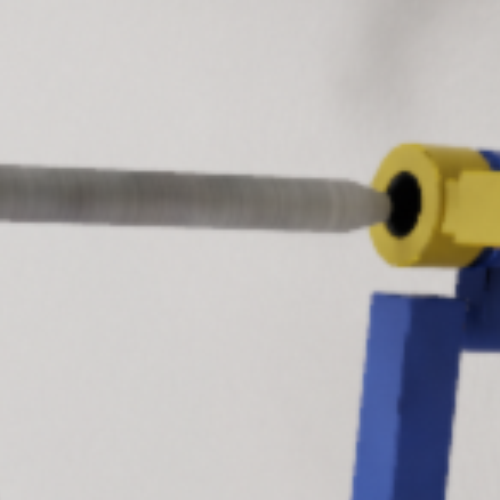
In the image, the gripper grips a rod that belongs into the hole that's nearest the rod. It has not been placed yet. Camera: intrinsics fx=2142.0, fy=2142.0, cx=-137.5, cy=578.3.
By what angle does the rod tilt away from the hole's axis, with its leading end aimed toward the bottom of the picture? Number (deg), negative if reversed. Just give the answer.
-0.7
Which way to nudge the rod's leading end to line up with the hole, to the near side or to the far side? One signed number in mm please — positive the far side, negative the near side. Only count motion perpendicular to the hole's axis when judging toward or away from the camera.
1.6
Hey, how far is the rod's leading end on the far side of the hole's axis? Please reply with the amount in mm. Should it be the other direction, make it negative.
-1.6
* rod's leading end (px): [382, 207]
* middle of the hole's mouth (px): [401, 205]
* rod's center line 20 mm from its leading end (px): [226, 201]
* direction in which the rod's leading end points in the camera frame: [0.94, -0.03, 0.34]
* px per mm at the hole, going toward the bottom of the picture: 8.9
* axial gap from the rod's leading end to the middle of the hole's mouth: 3.6 mm
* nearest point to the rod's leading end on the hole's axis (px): [374, 203]
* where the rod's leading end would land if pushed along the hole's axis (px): [409, 209]
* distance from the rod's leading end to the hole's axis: 1.7 mm
